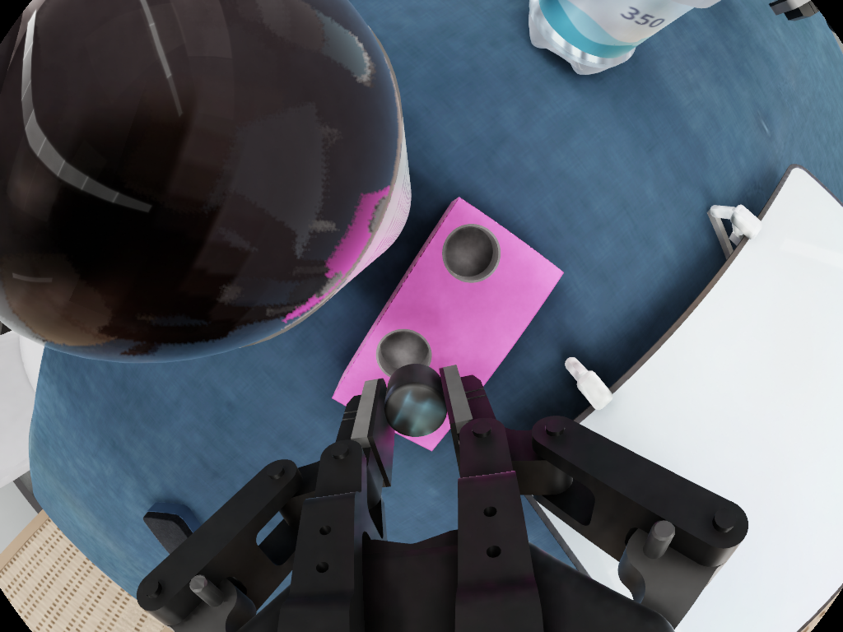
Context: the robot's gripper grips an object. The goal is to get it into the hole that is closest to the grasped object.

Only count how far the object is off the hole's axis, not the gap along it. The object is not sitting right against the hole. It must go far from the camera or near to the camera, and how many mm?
Near to the camera, by 5.6 mm.
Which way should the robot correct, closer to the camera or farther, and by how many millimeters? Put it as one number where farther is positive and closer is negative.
-5.6 mm
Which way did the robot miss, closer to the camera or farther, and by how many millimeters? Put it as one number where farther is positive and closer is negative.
+5.6 mm
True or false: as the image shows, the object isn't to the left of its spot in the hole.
True
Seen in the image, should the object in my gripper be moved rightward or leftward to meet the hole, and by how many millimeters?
Leftward, 5.4 mm
